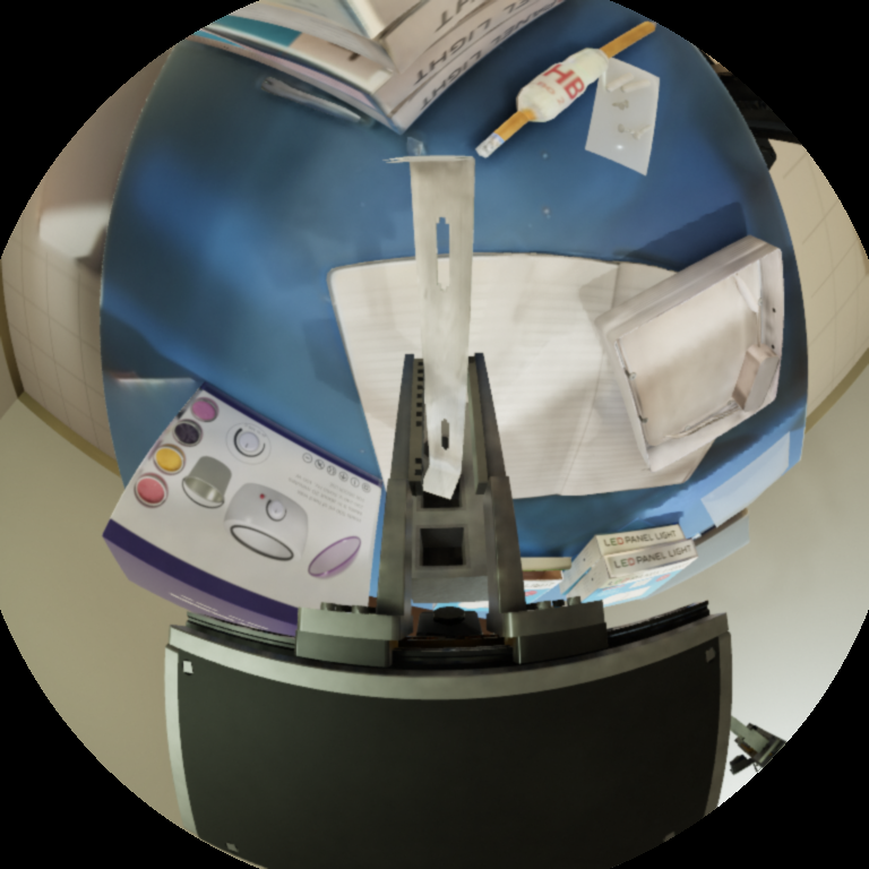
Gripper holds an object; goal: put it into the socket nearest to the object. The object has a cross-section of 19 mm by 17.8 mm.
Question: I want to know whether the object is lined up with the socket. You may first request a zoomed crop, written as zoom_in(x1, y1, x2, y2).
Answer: zoom_in(320, 350, 510, 540)
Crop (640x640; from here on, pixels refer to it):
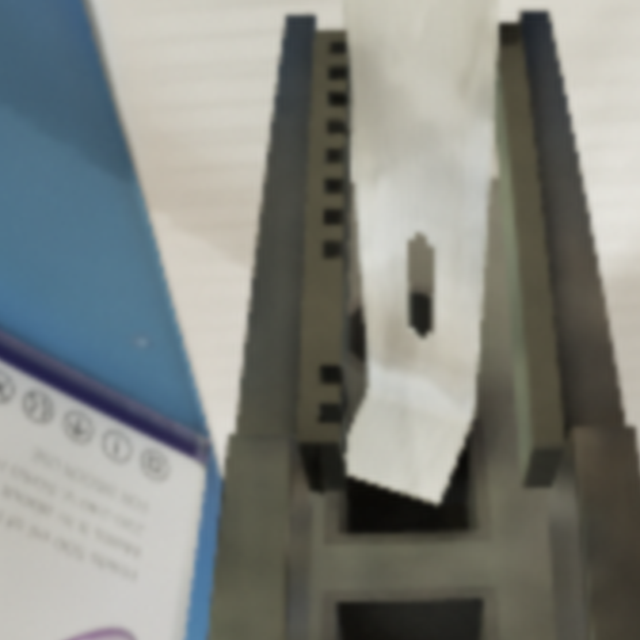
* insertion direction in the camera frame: [0.03, 0.72, 0.70]
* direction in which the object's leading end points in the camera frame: [0.03, 0.62, 0.78]
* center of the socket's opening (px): (406, 478)
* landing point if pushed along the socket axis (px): (404, 466)
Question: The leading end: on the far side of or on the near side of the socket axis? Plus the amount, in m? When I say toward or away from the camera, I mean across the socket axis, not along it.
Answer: 0.0027 m to the far side
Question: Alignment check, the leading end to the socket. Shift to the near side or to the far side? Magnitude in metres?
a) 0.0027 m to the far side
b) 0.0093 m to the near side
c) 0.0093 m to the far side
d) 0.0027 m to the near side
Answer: d
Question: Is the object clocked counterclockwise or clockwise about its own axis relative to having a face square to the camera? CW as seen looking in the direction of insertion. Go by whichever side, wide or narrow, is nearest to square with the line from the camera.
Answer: clockwise
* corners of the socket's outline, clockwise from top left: (340, 430), (470, 426), (478, 530), (337, 534)
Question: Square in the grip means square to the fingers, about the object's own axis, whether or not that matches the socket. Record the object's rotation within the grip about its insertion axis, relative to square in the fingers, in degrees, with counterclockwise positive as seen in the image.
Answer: -21°
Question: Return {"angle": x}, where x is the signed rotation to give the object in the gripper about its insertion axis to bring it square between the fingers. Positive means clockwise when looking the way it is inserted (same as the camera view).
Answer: {"angle": -21}
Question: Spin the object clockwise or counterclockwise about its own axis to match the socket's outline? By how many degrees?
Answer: 22° counterclockwise
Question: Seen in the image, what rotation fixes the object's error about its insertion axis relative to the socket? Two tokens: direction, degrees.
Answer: anticlockwise 22
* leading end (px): (404, 443)
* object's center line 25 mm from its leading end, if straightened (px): (401, 344)
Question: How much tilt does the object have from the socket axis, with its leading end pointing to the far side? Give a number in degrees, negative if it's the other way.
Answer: 8
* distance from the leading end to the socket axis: 0.0027 m
